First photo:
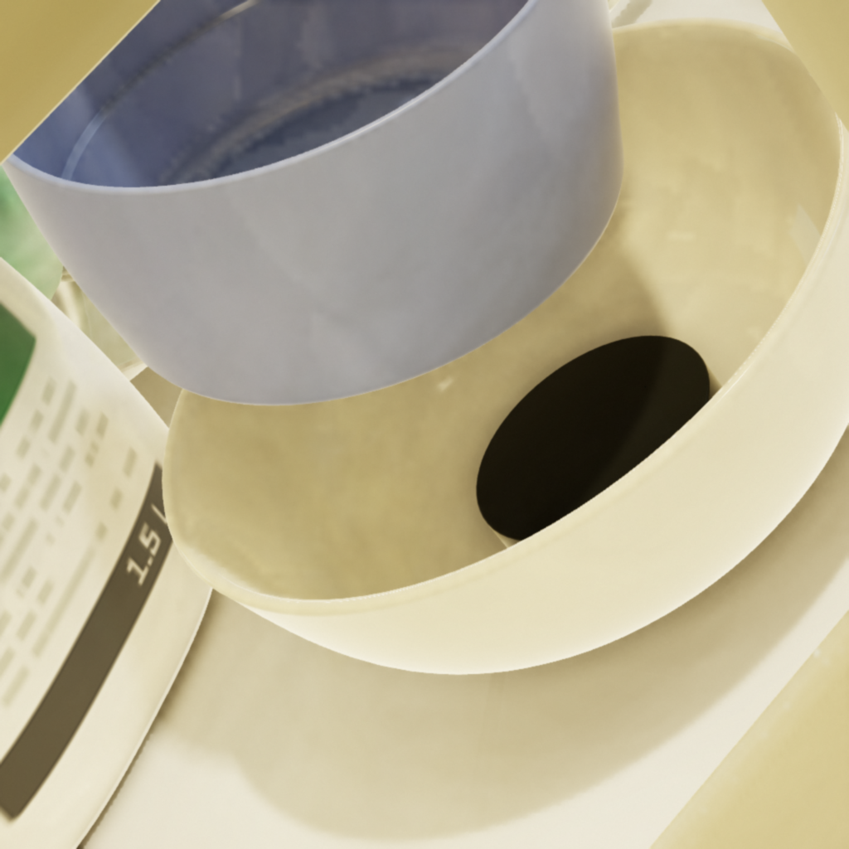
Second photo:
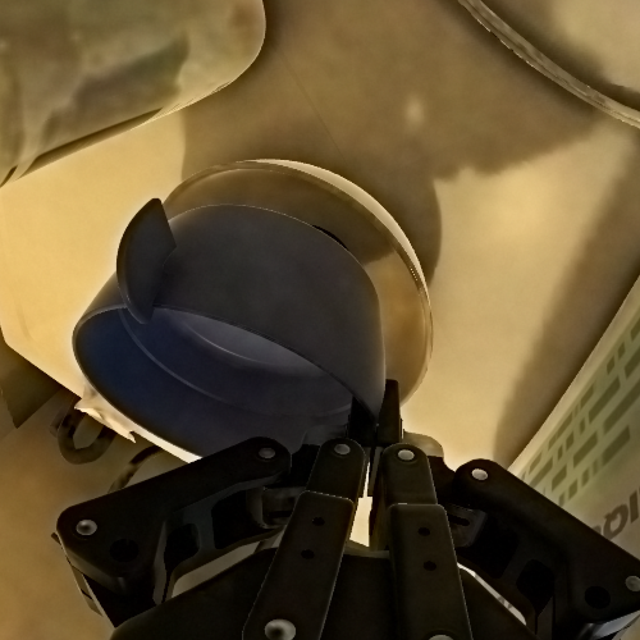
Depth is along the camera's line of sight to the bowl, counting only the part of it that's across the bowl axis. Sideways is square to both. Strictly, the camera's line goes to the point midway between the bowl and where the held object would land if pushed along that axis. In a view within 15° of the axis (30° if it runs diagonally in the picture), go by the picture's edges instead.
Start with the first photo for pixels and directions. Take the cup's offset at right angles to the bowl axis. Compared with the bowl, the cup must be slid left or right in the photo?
Right

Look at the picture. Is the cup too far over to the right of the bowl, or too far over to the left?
left

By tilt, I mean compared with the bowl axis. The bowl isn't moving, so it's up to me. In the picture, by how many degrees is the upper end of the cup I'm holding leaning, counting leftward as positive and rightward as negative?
-14°

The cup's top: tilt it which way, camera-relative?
Away from the camera.

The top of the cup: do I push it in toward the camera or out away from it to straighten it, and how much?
Out away from the camera, 8 degrees

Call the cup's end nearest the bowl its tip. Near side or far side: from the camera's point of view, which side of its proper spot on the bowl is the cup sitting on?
Far side

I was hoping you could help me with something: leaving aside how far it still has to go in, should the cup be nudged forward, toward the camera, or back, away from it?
forward

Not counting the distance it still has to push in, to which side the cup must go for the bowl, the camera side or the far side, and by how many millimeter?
To the camera side, 19.2 mm.
